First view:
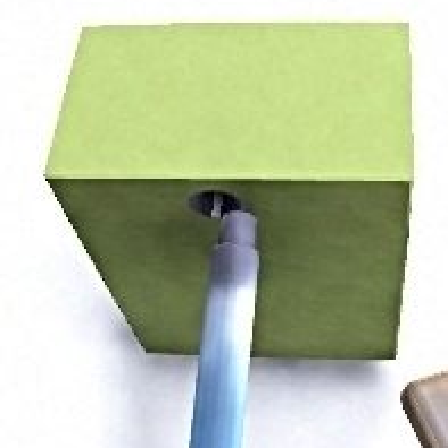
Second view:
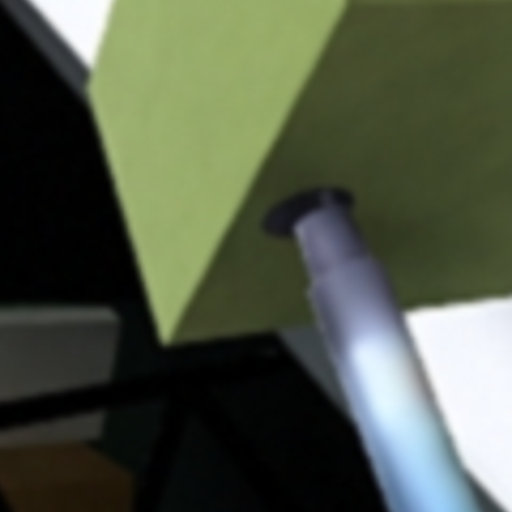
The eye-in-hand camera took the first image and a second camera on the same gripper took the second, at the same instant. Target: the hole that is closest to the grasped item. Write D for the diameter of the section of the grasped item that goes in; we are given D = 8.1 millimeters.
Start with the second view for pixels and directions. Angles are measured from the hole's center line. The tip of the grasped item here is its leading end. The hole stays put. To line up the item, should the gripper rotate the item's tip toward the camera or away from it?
Rotate the tip 3° away from the camera.
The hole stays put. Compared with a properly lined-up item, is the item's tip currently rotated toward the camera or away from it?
The tip is rotated 3° toward the camera.
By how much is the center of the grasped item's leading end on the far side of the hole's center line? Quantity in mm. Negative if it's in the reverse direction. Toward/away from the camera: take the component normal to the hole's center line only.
-4
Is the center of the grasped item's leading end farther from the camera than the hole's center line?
No
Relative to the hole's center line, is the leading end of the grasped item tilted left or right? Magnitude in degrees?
3 deg left
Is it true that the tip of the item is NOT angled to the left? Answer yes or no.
no
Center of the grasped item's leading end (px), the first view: (239, 218)
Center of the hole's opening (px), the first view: (216, 205)
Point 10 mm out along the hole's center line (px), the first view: (210, 255)
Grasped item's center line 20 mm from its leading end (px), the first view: (227, 328)
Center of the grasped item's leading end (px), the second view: (323, 219)
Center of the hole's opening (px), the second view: (308, 213)
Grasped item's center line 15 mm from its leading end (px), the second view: (375, 356)
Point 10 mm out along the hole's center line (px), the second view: (337, 300)
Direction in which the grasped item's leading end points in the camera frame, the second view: [-0.35, -0.92, 0.16]
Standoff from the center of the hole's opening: 3 mm
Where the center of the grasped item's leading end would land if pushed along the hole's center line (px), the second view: (313, 191)
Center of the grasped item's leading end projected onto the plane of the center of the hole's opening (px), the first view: (241, 202)
